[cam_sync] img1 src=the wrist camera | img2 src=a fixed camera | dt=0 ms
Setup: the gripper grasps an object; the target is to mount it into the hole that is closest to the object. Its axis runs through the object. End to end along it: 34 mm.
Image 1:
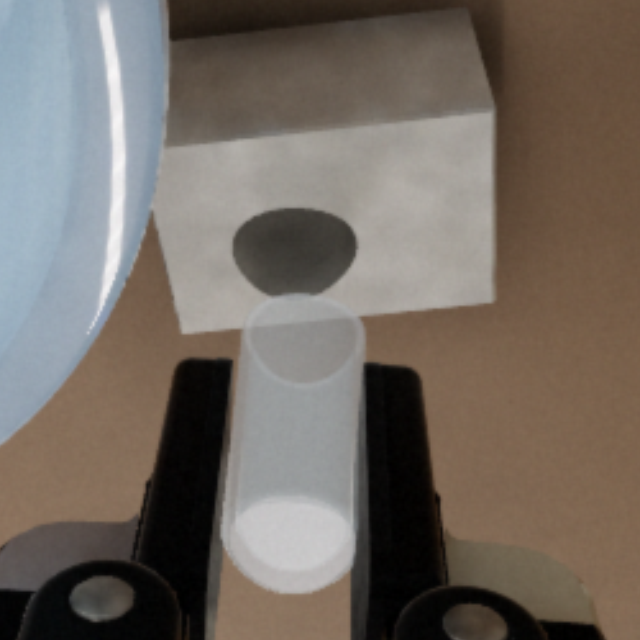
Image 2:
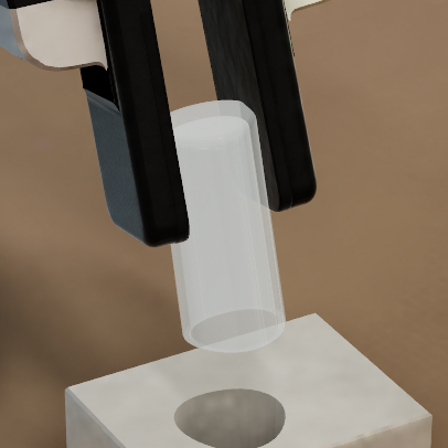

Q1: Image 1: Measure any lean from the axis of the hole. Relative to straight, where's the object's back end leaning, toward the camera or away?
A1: It's leaning toward the camera.

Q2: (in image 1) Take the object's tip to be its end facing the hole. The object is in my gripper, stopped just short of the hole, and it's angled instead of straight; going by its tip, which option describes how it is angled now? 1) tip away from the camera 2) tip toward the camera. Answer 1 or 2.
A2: 1

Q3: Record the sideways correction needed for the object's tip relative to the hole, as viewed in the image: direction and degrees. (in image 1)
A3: Left, 4°
